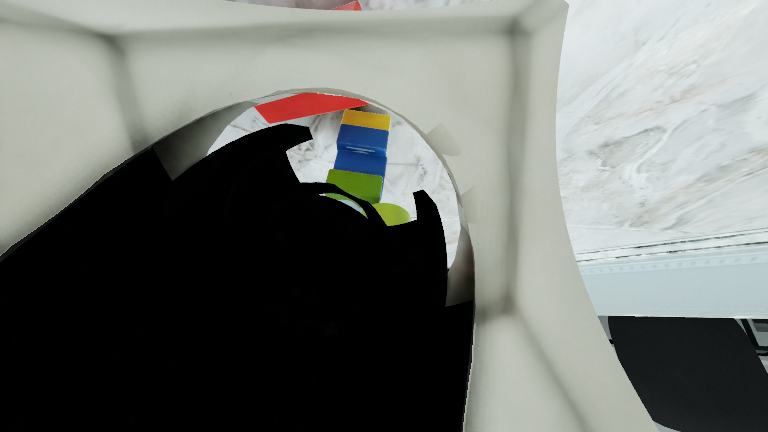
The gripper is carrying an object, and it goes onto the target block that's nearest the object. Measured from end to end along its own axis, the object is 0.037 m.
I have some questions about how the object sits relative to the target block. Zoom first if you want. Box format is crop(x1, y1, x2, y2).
crop(300, 110, 500, 310)
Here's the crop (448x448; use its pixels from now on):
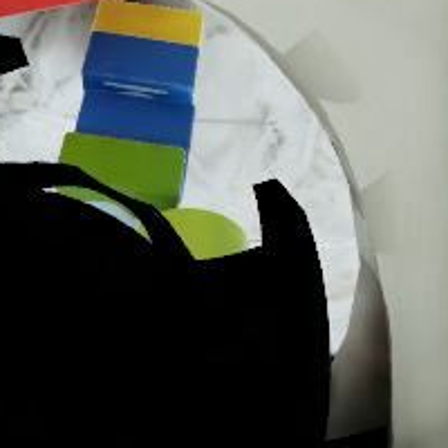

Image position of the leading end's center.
(190, 246)

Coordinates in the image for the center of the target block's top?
(117, 218)

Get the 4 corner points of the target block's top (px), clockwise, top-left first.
(51, 179), (178, 196), (172, 251), (67, 237)

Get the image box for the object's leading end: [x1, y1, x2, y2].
[131, 205, 249, 281]

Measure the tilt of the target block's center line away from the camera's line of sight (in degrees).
63°

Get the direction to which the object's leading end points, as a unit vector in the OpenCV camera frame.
[0.03, -0.76, 0.65]

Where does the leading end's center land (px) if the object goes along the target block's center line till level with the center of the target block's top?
(192, 226)

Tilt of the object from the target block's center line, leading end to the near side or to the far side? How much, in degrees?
far side, 15°

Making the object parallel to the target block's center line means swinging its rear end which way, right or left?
left

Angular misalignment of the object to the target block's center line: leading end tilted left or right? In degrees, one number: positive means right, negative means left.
-3

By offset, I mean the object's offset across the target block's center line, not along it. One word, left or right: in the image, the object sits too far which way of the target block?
right

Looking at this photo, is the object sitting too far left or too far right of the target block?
It's sitting too far right.
